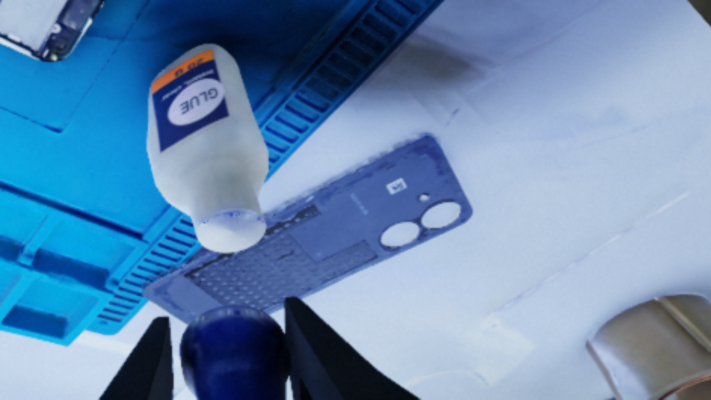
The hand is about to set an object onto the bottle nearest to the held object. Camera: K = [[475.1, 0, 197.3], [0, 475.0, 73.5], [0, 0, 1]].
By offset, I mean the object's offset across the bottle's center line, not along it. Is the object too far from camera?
Yes
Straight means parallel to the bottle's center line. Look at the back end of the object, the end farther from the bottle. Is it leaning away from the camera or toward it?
Toward it
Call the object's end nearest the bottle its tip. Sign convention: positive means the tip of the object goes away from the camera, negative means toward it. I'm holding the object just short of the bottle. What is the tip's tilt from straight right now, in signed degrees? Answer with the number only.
18
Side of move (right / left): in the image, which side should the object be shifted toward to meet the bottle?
Right
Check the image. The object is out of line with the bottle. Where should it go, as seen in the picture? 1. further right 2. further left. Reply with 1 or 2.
1
